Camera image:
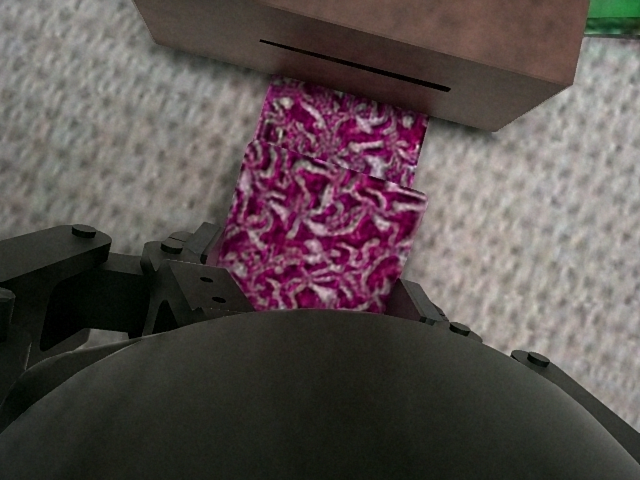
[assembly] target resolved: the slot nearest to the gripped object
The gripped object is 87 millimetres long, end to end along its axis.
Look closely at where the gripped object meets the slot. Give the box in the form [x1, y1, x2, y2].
[180, 30, 550, 400]
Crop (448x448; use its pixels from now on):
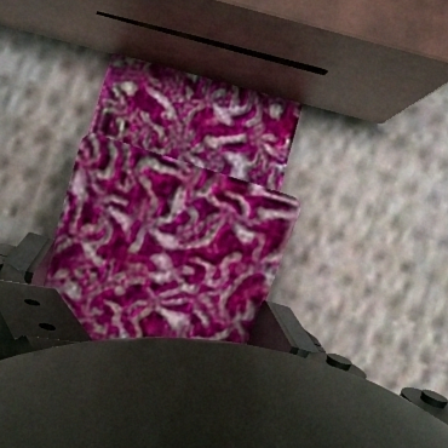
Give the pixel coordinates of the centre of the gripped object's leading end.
[195, 165]
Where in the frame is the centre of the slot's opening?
[212, 42]
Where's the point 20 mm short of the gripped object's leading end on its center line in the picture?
[170, 241]
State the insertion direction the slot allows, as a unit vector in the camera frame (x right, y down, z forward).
[0.23, -0.97, 0.07]
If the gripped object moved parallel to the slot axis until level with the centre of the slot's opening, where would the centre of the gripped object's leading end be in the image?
[223, 44]
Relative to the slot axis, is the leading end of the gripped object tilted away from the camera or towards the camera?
Towards
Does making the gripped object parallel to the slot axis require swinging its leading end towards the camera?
No
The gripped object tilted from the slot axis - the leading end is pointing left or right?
Right
